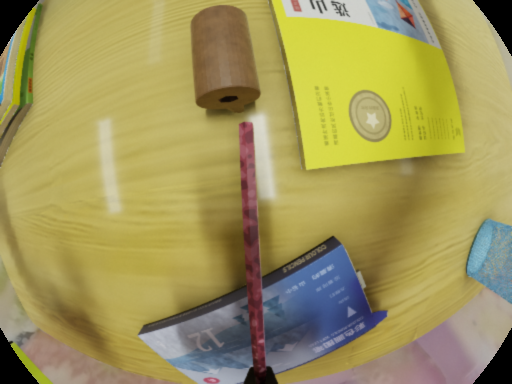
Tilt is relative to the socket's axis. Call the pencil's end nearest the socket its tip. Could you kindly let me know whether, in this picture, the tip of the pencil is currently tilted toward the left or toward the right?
The tip is tilted toward the right.

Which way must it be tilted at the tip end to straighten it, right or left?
left

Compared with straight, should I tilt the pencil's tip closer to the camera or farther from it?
Closer to the camera.

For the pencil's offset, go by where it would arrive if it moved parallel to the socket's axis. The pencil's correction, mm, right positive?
-6.5 mm

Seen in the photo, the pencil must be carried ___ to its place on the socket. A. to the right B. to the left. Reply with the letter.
B

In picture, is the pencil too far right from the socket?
Yes
